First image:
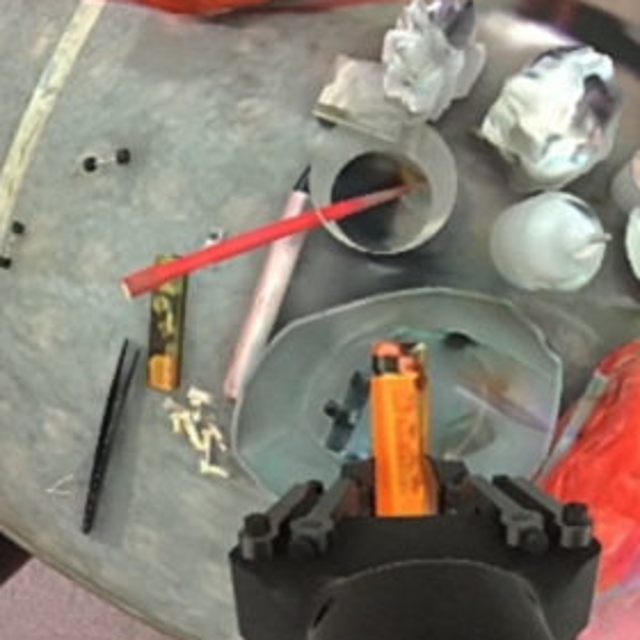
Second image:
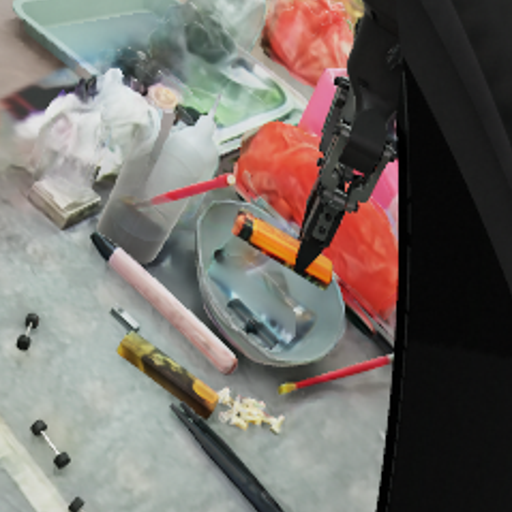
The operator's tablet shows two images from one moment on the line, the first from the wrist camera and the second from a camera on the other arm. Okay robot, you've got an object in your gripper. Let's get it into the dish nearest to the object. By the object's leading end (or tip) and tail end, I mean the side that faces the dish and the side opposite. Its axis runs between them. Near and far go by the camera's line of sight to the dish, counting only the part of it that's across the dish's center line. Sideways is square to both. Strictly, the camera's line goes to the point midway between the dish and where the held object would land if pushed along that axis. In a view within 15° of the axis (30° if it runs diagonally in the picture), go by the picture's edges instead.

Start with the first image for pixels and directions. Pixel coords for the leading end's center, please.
(399, 430)

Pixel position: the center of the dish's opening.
(398, 420)

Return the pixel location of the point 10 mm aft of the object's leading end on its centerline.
(400, 437)

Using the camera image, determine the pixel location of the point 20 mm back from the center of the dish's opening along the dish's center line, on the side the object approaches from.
(400, 433)

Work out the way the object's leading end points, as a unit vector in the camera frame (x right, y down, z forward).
[0.03, -0.15, 0.99]

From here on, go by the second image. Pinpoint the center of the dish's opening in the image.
(268, 276)

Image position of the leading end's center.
(280, 253)

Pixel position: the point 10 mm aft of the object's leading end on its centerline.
(287, 242)

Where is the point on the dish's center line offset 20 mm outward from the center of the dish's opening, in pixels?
(282, 254)

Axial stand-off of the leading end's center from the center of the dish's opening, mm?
19.9 mm

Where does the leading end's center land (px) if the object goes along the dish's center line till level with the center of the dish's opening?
(267, 276)

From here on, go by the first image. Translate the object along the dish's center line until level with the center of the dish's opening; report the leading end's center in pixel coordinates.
(397, 417)
